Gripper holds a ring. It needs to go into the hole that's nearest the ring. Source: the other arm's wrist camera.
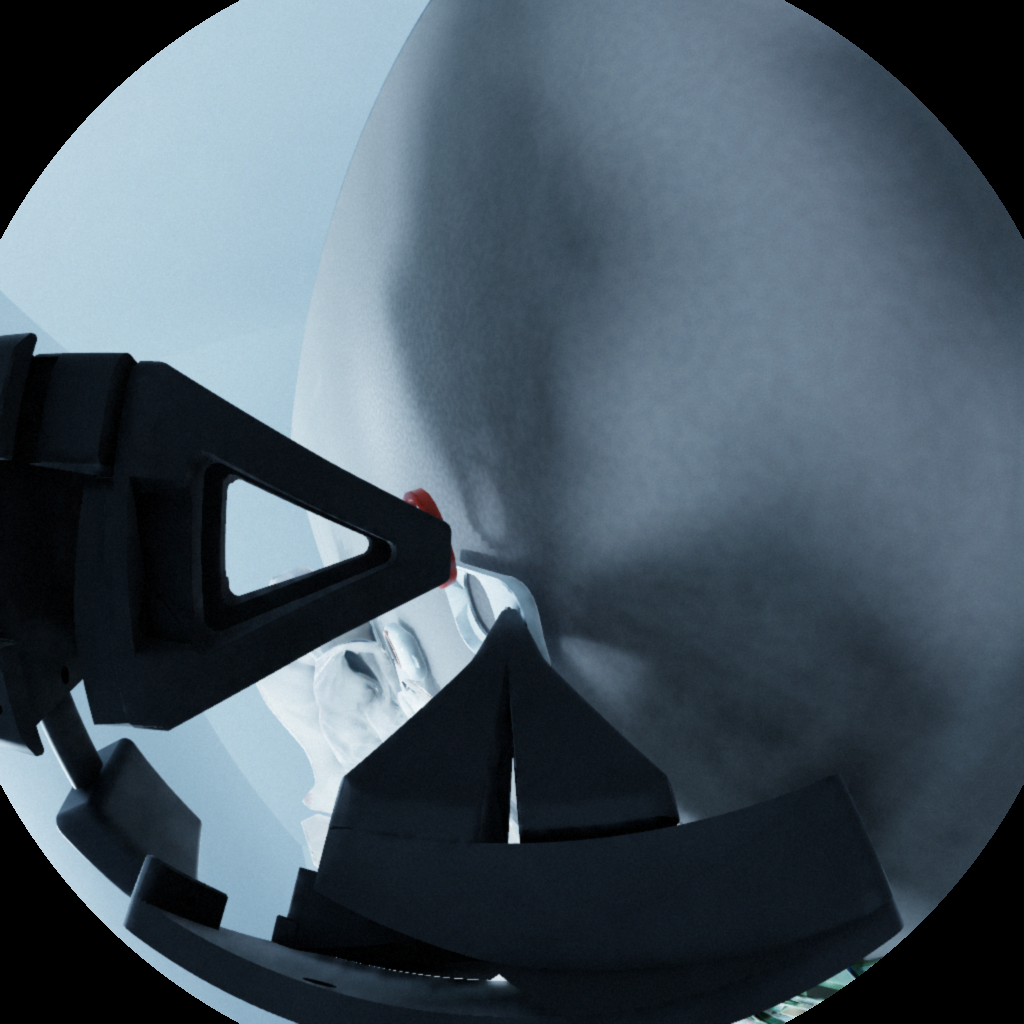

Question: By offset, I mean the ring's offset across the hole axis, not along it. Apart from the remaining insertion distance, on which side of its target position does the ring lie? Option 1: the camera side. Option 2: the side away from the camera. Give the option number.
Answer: 1
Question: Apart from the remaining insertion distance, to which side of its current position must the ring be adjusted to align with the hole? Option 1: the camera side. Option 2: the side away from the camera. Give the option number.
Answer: 2
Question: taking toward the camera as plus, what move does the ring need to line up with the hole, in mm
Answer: -13.4 mm
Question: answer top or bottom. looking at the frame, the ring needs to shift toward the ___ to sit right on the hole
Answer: bottom
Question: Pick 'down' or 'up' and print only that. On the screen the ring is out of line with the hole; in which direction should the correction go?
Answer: down
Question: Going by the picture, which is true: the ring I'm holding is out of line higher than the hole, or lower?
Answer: higher
